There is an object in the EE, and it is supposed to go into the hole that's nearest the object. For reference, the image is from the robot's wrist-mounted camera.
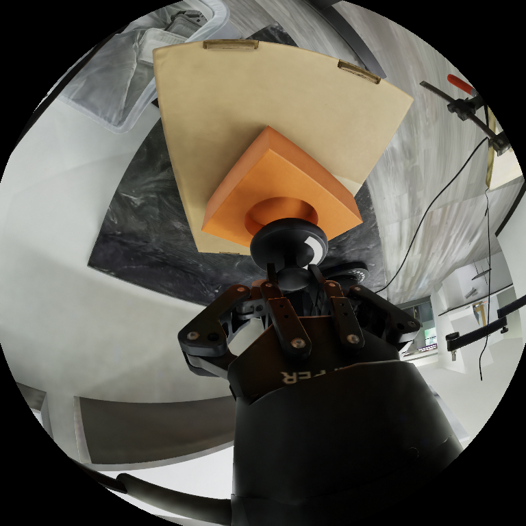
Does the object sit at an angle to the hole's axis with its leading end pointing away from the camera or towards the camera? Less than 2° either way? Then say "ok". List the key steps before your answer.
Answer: If it were straight, the object would be seen about 58° from end-on
It's seen about 49° from end-on
Its tail end leans 58 - 49 = 9° towards the camera, so its leading end points away from the camera
So: away
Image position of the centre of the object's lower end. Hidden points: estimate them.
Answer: (288, 243)
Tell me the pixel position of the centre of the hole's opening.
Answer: (281, 223)
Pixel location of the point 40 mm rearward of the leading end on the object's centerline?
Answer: (292, 277)
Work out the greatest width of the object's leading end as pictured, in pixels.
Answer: 67 px
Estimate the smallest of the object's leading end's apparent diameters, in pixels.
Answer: 45 px
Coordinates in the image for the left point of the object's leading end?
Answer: (255, 246)
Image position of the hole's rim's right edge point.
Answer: (318, 221)
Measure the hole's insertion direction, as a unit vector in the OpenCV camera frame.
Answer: [0.00, -0.90, 0.44]
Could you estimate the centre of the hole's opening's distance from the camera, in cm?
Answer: 19.7 cm
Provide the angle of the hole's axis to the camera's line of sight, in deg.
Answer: 52°
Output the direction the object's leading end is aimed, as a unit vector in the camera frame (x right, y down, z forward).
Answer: [0.00, -0.81, 0.59]
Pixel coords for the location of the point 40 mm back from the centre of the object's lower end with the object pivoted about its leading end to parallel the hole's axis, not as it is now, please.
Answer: (291, 281)
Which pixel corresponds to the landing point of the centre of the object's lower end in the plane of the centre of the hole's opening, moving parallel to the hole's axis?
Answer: (287, 225)
